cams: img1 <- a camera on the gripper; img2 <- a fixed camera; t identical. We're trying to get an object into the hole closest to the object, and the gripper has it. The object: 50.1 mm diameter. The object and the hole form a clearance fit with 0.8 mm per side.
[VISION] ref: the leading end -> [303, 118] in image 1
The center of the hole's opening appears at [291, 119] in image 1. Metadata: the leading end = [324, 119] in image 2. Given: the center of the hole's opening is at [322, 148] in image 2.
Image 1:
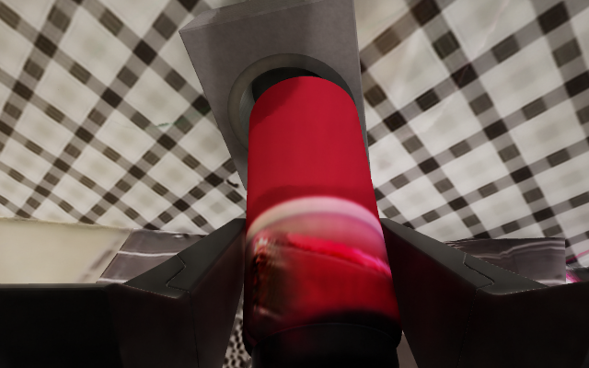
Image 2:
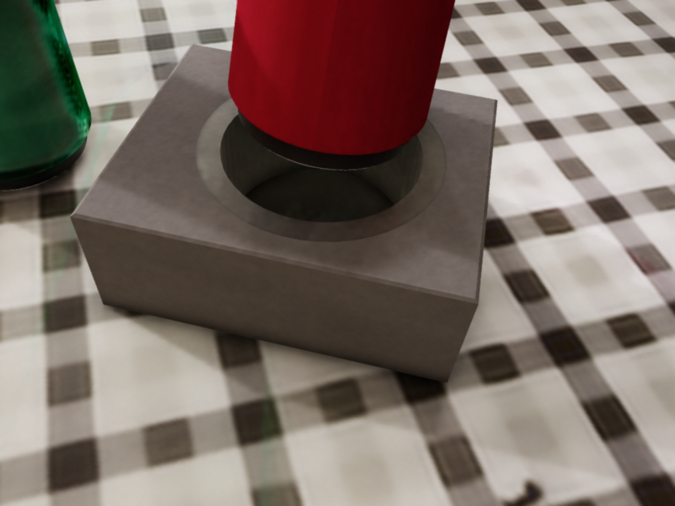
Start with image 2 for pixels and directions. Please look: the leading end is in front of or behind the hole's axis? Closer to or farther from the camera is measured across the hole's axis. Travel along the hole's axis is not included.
behind

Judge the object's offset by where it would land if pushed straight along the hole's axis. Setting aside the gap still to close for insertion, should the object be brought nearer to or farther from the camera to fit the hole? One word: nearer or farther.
nearer
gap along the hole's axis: 3.9 mm
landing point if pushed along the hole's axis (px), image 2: [324, 131]
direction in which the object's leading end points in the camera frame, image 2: [-0.16, 0.71, 0.69]
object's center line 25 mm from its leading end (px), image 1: [305, 150]
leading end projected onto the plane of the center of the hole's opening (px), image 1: [303, 114]
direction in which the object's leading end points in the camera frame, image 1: [-0.03, -0.69, 0.73]
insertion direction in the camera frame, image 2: [-0.06, 0.65, 0.76]
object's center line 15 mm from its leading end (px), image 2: [334, 66]
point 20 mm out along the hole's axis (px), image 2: [326, 81]

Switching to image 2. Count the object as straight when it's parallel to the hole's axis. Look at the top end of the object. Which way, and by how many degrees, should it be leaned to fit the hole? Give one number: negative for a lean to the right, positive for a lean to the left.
+6°

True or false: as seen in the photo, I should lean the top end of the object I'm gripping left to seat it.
True

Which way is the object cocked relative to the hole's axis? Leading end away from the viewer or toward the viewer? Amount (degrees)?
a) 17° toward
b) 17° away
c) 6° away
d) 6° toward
d

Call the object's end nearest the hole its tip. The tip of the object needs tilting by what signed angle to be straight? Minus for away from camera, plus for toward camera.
-6°

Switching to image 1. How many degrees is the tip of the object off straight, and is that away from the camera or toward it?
2°, toward the camera

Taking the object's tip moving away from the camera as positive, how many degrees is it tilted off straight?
-2°
